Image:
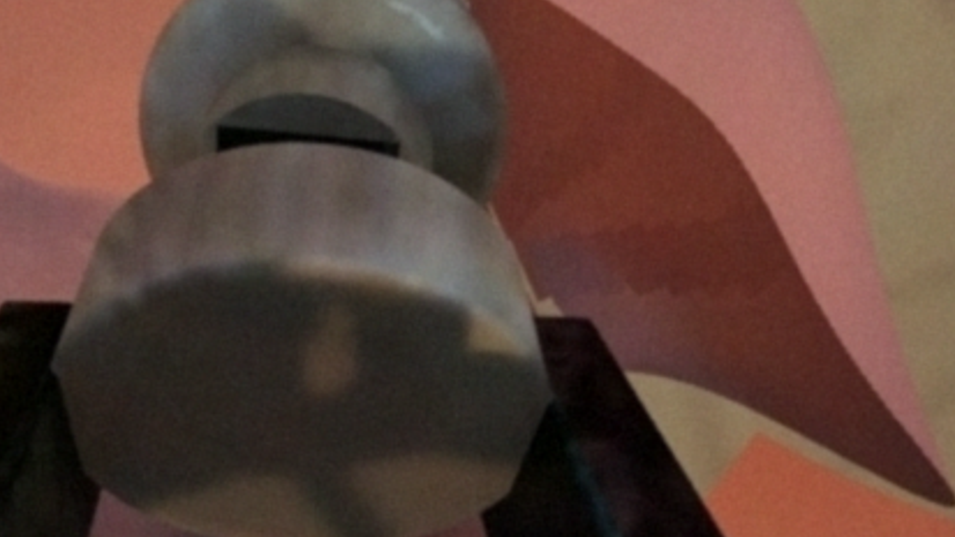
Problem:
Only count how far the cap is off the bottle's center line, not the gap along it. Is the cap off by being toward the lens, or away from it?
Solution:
Toward the lens, 2.4 mm.
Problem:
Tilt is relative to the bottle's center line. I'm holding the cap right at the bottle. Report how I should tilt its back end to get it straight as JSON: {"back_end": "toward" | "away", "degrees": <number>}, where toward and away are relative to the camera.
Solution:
{"back_end": "toward", "degrees": 13}
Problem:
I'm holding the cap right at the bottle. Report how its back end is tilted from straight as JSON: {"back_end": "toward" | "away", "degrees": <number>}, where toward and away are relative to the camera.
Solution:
{"back_end": "away", "degrees": 13}
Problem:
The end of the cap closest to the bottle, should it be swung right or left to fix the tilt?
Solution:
It should be swung right.
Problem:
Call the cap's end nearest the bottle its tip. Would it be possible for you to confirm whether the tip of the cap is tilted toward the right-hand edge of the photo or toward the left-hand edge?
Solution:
It is tilted toward the left-hand edge.
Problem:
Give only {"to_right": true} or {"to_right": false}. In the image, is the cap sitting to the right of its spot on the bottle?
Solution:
{"to_right": true}
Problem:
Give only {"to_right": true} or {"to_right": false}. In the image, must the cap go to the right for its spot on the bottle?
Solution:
{"to_right": false}
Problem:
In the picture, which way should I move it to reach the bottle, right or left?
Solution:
left
